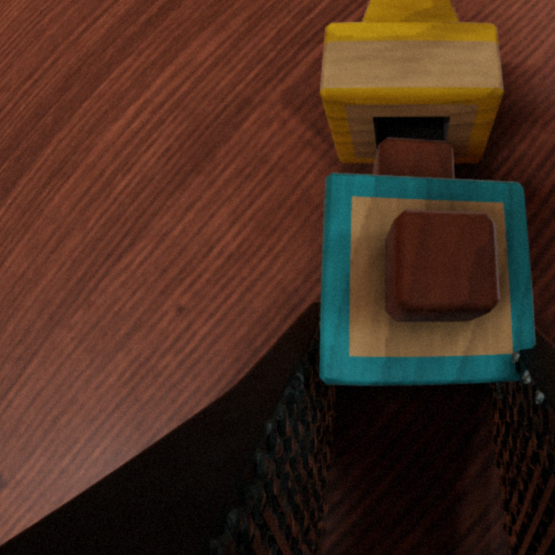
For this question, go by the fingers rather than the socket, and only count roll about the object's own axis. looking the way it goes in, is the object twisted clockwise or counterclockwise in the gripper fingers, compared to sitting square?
clockwise
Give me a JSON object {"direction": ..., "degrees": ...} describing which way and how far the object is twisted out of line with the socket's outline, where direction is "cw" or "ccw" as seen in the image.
{"direction": "cw", "degrees": 8.7}
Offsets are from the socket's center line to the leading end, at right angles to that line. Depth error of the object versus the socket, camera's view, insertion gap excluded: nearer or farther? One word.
nearer
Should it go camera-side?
No.
